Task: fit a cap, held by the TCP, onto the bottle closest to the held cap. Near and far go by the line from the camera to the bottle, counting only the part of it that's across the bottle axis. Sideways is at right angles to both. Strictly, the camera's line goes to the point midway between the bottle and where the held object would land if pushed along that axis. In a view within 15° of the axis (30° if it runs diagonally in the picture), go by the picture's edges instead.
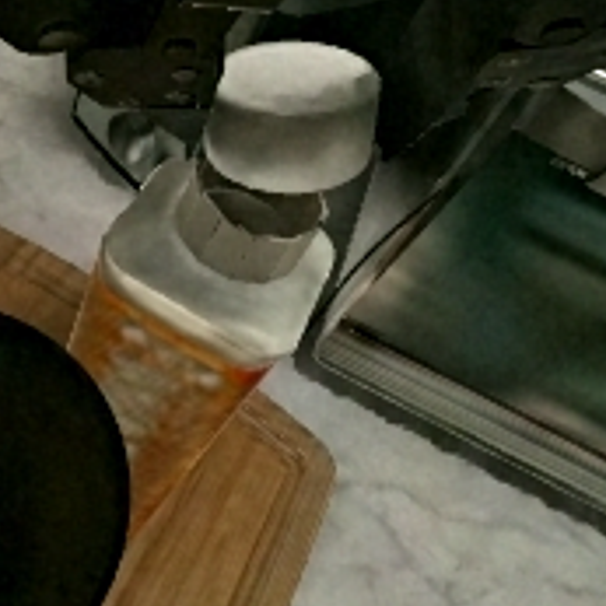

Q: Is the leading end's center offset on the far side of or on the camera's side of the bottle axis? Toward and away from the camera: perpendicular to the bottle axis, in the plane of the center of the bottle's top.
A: Far side

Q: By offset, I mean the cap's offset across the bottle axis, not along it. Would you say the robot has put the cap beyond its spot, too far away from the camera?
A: Yes

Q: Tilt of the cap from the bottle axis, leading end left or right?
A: Right
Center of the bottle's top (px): (262, 189)
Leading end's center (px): (285, 150)
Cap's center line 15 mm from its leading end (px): (291, 96)
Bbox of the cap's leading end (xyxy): [204, 110, 369, 196]
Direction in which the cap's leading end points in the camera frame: [0.06, 0.74, 0.67]
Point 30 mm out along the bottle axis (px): (313, 98)
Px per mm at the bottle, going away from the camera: 2.4
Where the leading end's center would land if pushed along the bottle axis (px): (272, 173)
